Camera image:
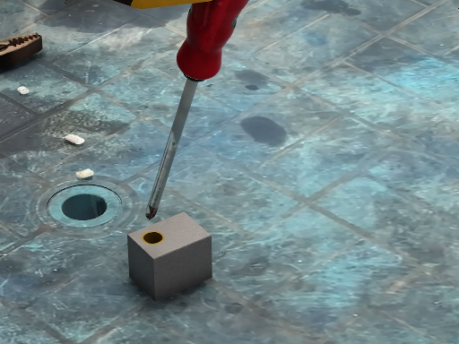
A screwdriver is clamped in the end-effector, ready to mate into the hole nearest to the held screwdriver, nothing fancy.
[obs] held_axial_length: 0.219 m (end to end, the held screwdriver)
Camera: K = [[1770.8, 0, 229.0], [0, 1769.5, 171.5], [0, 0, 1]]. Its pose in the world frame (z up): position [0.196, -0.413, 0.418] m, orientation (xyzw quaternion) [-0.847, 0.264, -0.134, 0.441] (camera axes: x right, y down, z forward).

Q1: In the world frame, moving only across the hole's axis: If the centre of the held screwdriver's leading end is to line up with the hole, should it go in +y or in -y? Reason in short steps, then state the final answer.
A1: Move right ≈ 1.8 mm, along [0.86, -0.52, 0.00]
Move away from the camera ≈ 2.5 mm, along [0.52, 0.86, 0.00]
y: 1.8 × -0.52 + 2.5 × 0.86 = 1.2 mm
=> +y
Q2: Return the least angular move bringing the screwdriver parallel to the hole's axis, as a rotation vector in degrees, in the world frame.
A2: [-20, -2, 0]
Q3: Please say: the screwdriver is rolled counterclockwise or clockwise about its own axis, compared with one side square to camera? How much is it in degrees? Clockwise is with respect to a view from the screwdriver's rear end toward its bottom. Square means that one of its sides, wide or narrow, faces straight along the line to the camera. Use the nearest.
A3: Unclear from this view: probably between 63 degrees clockwise and 26 degrees clockwise. I'd look again from closer, or from another side.
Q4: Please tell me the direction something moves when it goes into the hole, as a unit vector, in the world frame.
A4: [0.00, 0.00, -1.00]
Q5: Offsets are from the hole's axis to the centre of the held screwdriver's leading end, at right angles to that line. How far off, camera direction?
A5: 2.5 mm too close to the camera.
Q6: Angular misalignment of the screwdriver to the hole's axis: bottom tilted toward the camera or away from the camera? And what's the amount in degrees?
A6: Away, 16 degrees
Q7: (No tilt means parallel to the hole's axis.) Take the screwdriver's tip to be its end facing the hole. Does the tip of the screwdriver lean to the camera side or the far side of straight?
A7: It leans to the far side, by 16°.
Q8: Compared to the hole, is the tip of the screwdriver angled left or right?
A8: Left.
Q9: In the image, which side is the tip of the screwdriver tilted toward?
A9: Left
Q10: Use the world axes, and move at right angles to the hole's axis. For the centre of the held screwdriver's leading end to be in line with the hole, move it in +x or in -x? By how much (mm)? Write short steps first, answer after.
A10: Move right ≈ 1.8 mm, along [0.86, -0.52, 0.00]
Move away from the camera ≈ 2.5 mm, along [0.52, 0.86, 0.00]
x: 1.8 × 0.86 + 2.5 × 0.52 = 2.8 mm
=> +x, 2.8 mm
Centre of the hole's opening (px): [153, 237]
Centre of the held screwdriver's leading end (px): [149, 218]
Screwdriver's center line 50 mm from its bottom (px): [167, 160]
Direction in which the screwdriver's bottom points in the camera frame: [-0.22, 0.62, 0.75]
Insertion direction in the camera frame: [0.00, 0.82, 0.58]
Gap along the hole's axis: 14.9 mm
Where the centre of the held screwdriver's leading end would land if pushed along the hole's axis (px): [149, 240]
